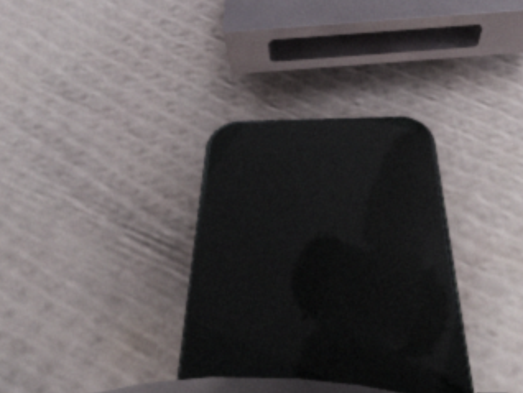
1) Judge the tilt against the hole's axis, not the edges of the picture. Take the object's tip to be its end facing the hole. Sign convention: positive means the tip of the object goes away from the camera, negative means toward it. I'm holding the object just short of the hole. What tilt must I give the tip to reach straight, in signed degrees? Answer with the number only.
6
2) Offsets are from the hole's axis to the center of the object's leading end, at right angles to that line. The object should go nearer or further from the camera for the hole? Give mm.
Nearer, 3 mm.
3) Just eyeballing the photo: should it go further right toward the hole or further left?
It should go further right.
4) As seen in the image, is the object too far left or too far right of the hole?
Too far left
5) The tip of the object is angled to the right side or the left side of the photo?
It is angled to the right side.
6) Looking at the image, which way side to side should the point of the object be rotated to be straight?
Left
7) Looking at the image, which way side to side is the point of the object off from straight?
Right
